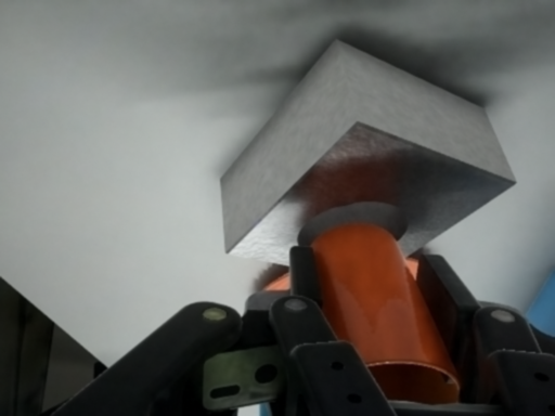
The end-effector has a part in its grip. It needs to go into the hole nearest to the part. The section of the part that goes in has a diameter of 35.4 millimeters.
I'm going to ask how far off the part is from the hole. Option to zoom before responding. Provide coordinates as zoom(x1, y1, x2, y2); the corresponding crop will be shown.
zoom(190, 116, 490, 416)
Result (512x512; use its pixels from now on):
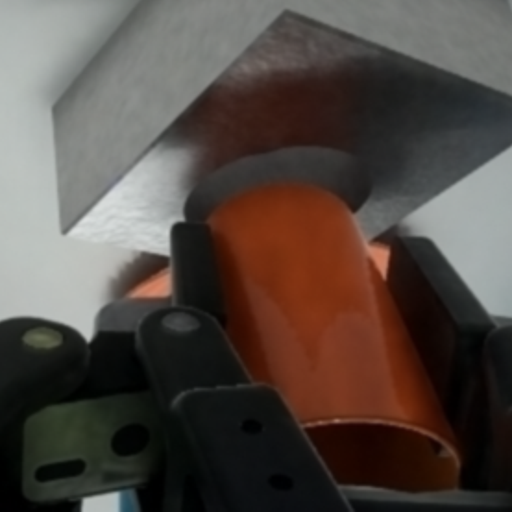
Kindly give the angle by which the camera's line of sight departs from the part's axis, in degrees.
48
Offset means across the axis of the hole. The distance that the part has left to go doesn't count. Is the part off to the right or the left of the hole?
It's off to the left.
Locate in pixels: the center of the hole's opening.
x=278, y=201
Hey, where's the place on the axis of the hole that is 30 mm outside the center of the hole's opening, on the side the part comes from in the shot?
x=310, y=346
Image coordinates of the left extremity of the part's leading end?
x=198, y=254
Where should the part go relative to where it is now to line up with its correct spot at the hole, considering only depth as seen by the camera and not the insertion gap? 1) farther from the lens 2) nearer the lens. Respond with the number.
2
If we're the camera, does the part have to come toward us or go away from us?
toward us
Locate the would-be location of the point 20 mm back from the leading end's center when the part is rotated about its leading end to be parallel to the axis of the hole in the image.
x=297, y=335
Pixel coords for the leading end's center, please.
x=276, y=238
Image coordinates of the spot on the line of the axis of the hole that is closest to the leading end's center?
x=284, y=231
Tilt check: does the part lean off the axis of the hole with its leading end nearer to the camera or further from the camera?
Further
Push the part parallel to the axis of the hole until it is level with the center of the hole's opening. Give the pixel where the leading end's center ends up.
x=270, y=208
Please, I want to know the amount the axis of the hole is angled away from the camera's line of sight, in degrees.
61
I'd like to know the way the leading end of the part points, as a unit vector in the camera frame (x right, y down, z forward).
[-0.05, -0.66, 0.75]
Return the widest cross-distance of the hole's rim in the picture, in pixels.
192
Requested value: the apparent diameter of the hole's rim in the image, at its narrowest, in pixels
94
